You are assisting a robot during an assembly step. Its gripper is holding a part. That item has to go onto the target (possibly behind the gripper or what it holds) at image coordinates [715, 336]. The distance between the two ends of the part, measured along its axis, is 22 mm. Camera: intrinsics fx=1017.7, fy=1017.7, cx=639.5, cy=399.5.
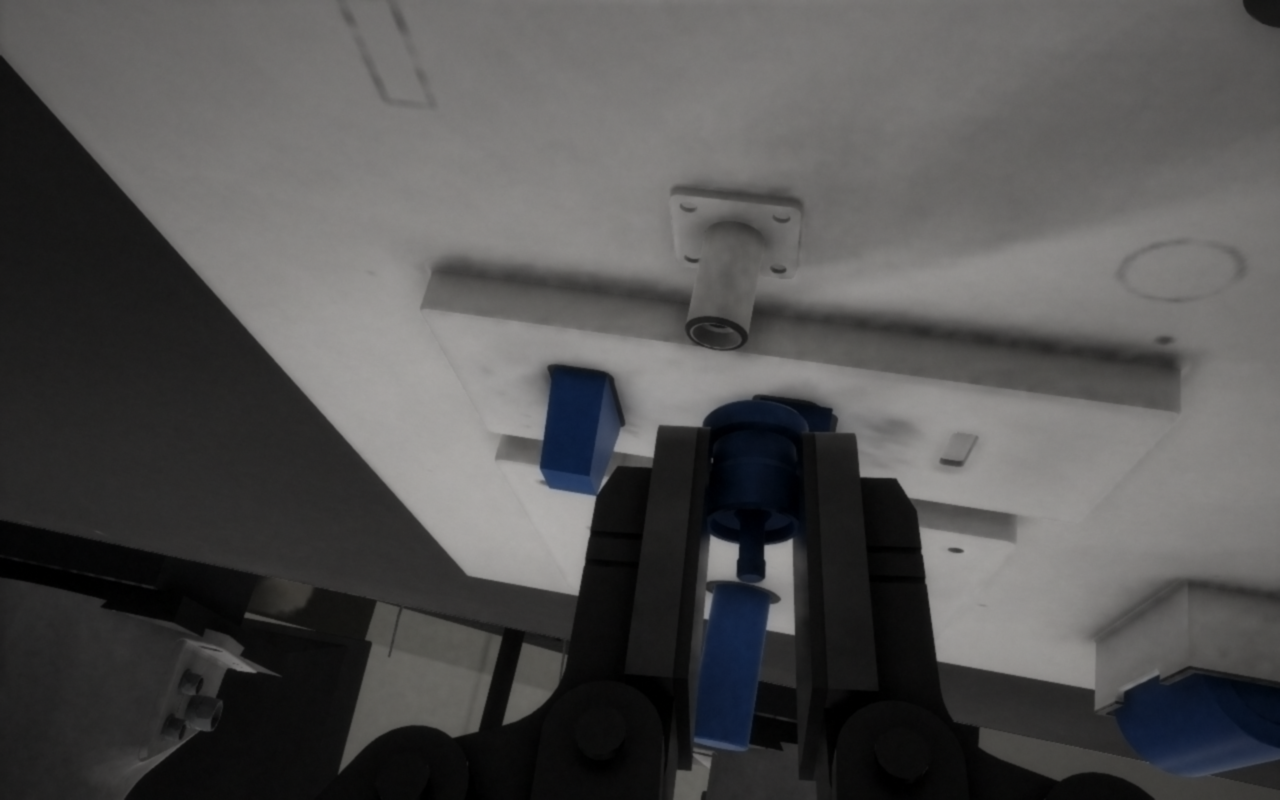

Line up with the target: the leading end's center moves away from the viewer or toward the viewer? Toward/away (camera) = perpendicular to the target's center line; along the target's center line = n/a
Toward

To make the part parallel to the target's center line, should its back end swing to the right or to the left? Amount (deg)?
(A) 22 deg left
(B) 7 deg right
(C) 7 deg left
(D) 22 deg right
C

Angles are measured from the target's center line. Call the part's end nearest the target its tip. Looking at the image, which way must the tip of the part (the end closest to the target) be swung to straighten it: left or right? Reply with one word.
right

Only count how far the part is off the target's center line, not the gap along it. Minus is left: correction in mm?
-7.3 mm

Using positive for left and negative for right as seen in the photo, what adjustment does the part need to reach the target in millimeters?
+7.3 mm

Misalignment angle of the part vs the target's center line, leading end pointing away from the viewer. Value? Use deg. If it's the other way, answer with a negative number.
7

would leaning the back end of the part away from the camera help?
yes
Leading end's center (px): [755, 425]
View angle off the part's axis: 60 deg
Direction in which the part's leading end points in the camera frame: [0.08, -0.86, 0.51]
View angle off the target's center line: 62 deg
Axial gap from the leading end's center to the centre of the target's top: 7.5 mm
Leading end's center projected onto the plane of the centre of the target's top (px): [763, 376]
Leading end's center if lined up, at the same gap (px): [705, 386]
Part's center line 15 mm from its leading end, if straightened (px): [737, 529]
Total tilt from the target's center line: 9 deg
